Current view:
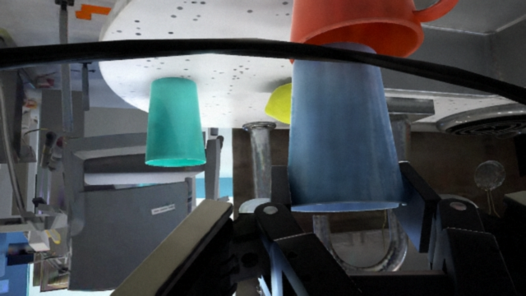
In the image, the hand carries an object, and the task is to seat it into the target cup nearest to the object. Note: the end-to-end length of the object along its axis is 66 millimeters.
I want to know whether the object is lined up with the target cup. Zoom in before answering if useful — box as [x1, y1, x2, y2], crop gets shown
[250, 0, 520, 270]
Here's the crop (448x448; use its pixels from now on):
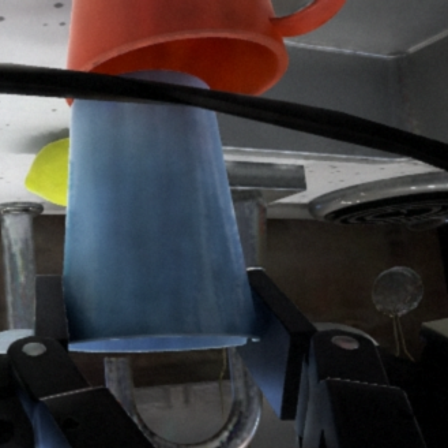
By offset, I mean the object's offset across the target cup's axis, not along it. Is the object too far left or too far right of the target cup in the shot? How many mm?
Left, 9.0 mm
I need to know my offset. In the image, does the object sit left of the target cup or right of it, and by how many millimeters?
Left of it, 9.0 mm
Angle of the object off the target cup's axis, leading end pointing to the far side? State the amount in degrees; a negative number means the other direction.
4
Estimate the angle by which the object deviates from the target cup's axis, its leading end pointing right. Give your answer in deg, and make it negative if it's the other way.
1
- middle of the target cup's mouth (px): (172, 87)
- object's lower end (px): (139, 102)
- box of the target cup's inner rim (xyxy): [72, 38, 279, 122]
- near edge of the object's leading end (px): (134, 68)
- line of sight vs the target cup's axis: 68°
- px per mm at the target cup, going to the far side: 1.4
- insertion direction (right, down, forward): [-0.06, -0.99, 0.16]
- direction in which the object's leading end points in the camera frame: [-0.02, -0.97, 0.23]
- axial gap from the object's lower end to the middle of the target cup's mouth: 2.9 mm
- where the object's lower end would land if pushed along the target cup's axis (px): (138, 92)
